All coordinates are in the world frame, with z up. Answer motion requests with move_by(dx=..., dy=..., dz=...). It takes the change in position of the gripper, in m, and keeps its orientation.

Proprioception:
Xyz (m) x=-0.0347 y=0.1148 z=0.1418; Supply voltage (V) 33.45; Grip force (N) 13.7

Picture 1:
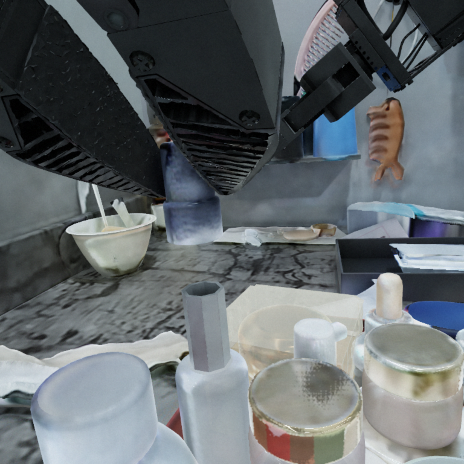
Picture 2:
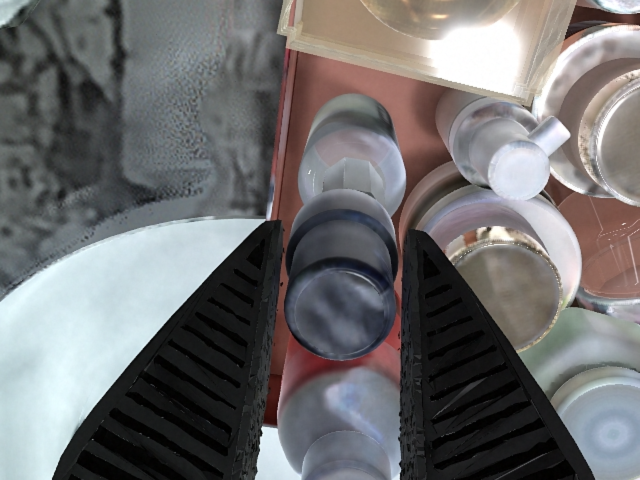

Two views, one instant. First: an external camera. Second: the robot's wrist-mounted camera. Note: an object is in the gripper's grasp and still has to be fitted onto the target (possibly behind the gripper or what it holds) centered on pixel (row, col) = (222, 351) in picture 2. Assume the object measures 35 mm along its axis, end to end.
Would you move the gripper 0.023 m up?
move_by(dx=0.0000, dy=0.0000, dz=0.0230)
